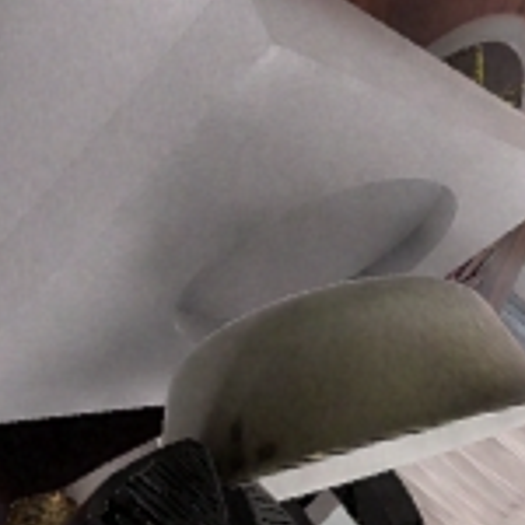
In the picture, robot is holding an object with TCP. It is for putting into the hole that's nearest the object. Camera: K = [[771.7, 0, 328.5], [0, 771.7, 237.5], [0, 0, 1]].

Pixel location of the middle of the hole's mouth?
(320, 271)
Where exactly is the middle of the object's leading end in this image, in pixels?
(318, 314)
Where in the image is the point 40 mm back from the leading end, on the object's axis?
(360, 464)
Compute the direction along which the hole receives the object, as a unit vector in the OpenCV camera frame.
[-0.40, -0.82, 0.40]
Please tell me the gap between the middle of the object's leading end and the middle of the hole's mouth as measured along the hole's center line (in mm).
15 mm
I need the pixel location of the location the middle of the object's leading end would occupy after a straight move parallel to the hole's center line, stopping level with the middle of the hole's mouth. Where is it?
(296, 266)
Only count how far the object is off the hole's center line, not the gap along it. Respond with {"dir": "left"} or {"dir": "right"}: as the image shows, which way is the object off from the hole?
{"dir": "left"}
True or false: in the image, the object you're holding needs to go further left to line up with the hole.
False
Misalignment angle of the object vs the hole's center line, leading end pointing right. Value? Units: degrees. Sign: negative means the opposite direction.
8.7
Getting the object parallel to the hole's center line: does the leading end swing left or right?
left
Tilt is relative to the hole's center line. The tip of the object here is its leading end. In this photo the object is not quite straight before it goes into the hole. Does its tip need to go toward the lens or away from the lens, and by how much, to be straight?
Away from the lens, 3.9°
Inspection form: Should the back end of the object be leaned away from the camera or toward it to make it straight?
The back end should be leaned 3.9° toward the camera.
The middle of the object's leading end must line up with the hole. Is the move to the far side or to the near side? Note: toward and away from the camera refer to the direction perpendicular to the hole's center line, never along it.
far side
